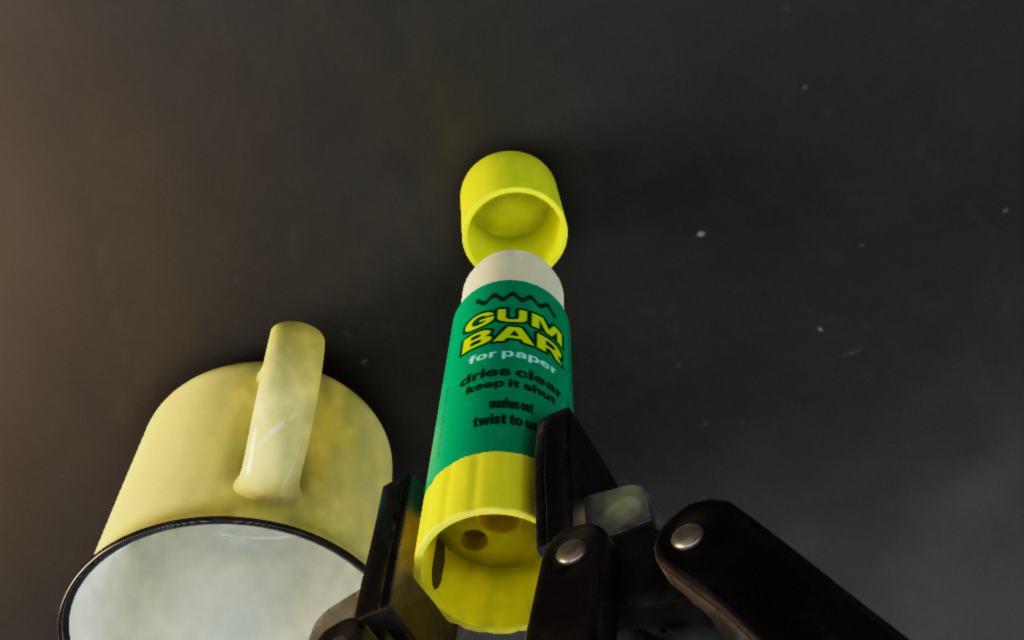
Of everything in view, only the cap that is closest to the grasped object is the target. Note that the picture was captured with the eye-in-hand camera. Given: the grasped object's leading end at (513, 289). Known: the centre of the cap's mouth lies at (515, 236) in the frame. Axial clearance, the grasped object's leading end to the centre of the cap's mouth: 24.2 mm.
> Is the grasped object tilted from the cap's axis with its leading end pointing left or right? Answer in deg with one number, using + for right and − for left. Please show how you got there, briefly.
Leading end at (513, 289)
50 mm back along its center line: (507, 389)
If it were straight, that would be at (528, 399)
The difference has a component of 19.3 px left
At about 4.37 px/mm, that's 19.3 / 4.37 = 4.4 mm
Its rear end leans asin(4.4 / 50) = 5° that way, so its leading end points right
Answer: +5
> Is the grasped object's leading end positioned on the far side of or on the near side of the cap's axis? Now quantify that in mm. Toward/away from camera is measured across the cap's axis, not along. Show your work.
Leading end at (513, 289), cap at (515, 236)
Gap along the axis ≈ 24.2 mm
Pushed straight in, it lands at (507, 248)
Its miss has a component of 10.7 px to the far side
Scale that way ≈ 3.06 px/mm
Offset = 10.7 / 3.06 = 3.5 mm
Answer: 3.5 mm to the far side
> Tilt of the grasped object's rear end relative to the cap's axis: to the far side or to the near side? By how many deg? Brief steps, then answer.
If it were straight, the grasped object would be seen about 31° from end-on
It's seen about 27° from end-on
Its rear end leans 31 - 27 = 4° to the near side, so its leading end points to the far side
Answer: 4 degrees to the near side
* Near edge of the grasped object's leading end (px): (507, 248)
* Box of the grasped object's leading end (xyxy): [467, 248, 559, 329]
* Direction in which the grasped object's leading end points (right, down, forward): [0.03, -0.48, 0.88]
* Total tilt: 6 degrees
